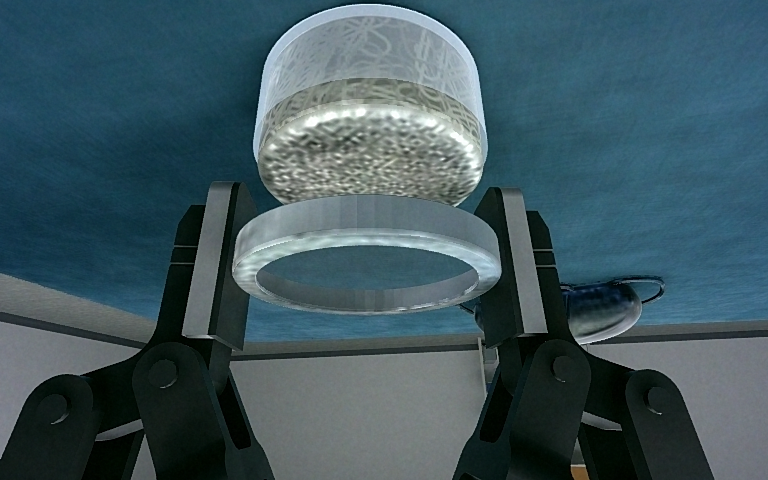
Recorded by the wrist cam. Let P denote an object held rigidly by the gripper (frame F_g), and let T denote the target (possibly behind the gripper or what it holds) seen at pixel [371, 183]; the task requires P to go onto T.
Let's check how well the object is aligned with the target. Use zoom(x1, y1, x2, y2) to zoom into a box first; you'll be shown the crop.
zoom(170, 20, 630, 480)
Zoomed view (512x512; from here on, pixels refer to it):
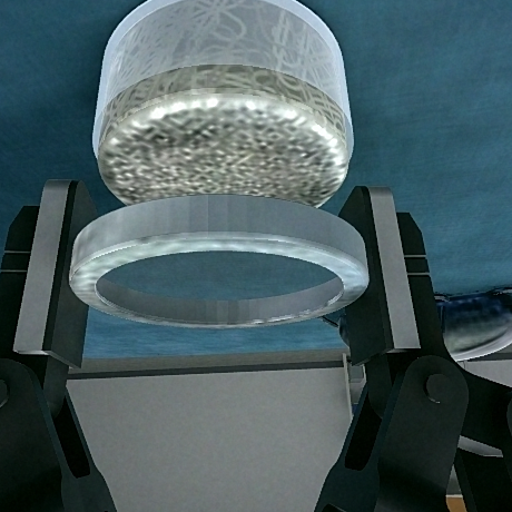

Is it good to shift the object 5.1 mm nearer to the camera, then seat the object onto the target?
Yes. It's already straight, so go ahead.

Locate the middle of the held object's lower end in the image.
[220, 262]

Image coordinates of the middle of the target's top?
[224, 182]

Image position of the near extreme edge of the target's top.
[224, 96]

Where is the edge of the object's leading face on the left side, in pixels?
[79, 263]

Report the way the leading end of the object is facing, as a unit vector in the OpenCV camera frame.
[-0.02, -0.92, 0.39]

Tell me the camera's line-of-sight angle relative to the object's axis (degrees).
69

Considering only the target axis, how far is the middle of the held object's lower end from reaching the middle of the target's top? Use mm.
17.7 mm

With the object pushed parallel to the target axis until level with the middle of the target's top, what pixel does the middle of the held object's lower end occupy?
[221, 193]

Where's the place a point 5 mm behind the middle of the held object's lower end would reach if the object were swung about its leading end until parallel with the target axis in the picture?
[220, 283]

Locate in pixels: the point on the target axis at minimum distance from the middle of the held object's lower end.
[224, 253]
